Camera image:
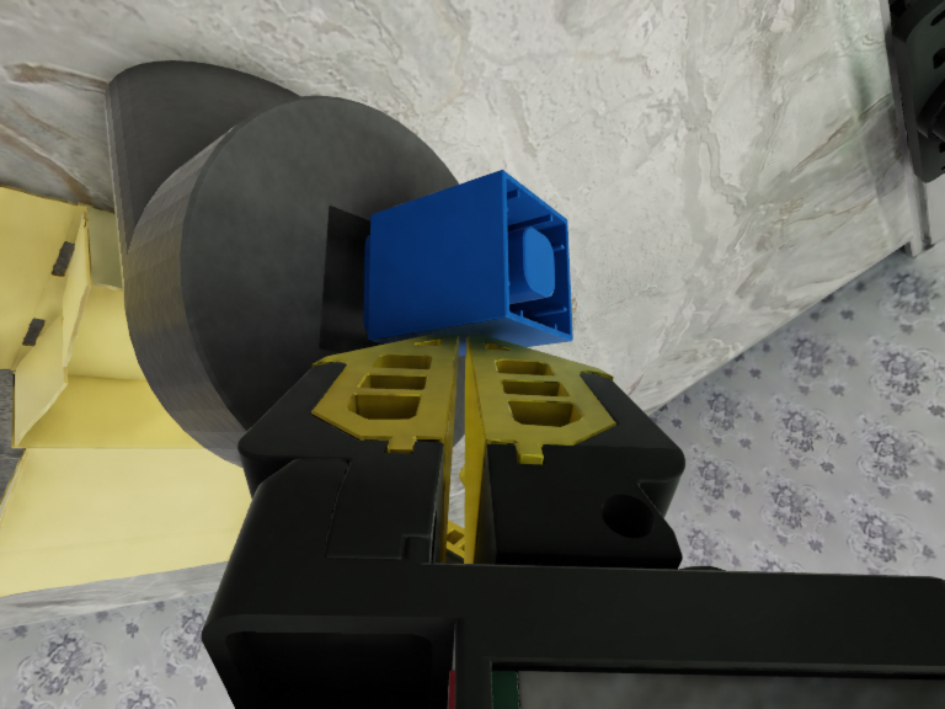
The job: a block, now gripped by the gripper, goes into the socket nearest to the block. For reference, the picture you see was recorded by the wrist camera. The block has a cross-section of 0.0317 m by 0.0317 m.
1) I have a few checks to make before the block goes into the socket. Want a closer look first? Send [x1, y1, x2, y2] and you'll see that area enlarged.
[290, 100, 650, 460]
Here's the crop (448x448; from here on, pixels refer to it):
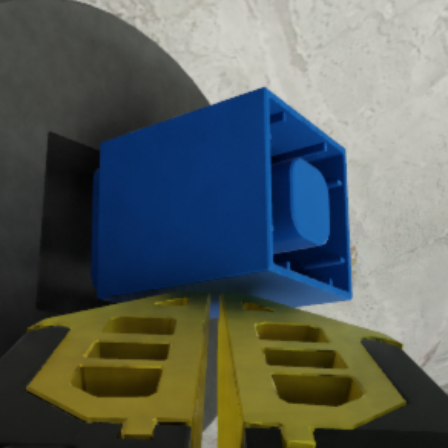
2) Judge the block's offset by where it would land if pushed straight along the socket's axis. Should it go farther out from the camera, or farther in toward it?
Farther in toward the camera, 2.3 mm.
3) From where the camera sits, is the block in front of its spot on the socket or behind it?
behind
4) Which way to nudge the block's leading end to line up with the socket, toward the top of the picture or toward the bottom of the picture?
up
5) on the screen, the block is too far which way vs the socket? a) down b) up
a
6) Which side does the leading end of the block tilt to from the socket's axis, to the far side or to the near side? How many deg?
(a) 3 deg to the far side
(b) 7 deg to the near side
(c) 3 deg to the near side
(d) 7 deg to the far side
b
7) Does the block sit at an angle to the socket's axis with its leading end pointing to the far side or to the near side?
near side
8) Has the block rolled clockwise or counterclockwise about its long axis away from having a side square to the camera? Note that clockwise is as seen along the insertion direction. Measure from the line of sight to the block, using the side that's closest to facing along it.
clockwise
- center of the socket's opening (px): (114, 238)
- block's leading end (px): (135, 241)
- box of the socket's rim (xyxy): [35, 130, 178, 331]
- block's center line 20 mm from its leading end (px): (210, 224)
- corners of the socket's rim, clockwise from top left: (48, 130), (178, 180), (172, 331), (35, 309)
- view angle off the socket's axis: 41 deg
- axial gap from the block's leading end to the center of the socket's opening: 3.7 mm
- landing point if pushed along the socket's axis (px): (124, 243)
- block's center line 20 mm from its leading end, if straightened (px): (202, 225)
